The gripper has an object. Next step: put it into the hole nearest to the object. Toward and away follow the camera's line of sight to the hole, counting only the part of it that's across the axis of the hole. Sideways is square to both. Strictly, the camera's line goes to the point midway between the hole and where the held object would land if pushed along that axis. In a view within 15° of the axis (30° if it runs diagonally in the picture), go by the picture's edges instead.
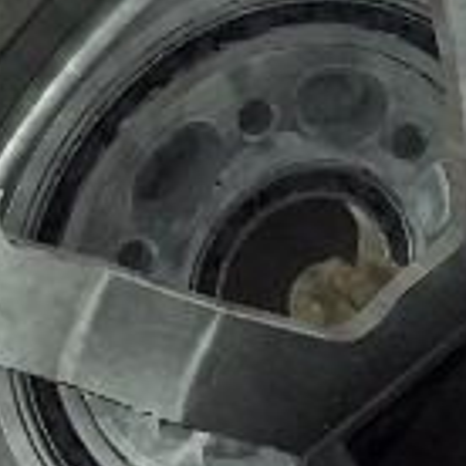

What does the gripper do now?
Shift the object 4.7 mm away from the camera. Then guide it straight in.
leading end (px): (324, 297)
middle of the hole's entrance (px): (306, 285)
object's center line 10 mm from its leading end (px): (388, 345)
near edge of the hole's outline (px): (244, 239)
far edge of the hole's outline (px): (366, 329)
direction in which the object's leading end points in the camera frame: [-0.47, -0.20, 0.86]
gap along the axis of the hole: 9.5 mm
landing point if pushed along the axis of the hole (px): (268, 256)
